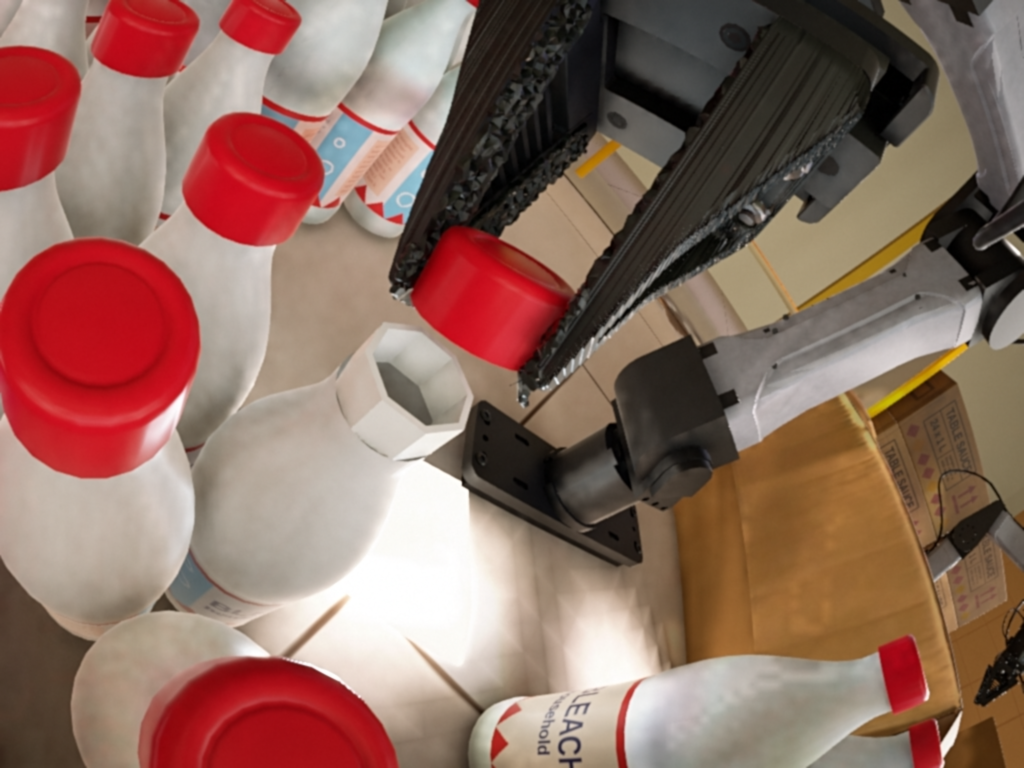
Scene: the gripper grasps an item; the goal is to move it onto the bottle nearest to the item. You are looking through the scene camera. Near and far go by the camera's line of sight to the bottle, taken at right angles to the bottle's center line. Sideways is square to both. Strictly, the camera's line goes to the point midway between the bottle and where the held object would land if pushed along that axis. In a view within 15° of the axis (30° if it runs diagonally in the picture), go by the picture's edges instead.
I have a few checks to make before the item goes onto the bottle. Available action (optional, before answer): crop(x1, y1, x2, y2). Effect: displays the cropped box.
crop(310, 210, 590, 490)
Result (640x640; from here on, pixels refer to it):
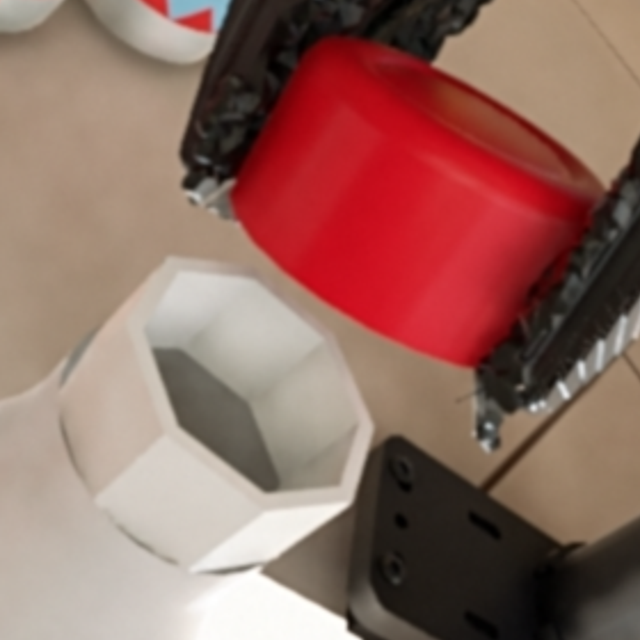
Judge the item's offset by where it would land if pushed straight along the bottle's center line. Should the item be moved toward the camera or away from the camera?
toward the camera
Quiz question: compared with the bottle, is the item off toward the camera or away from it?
Away from it
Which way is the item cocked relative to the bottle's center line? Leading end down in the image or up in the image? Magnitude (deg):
19° down
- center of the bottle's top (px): (258, 378)
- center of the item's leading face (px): (388, 264)
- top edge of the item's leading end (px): (244, 175)
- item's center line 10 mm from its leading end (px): (447, 163)
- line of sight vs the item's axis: 71°
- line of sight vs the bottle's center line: 52°
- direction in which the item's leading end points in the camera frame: [-0.50, 0.78, 0.39]
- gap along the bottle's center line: 8 mm
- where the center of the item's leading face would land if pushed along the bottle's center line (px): (324, 319)
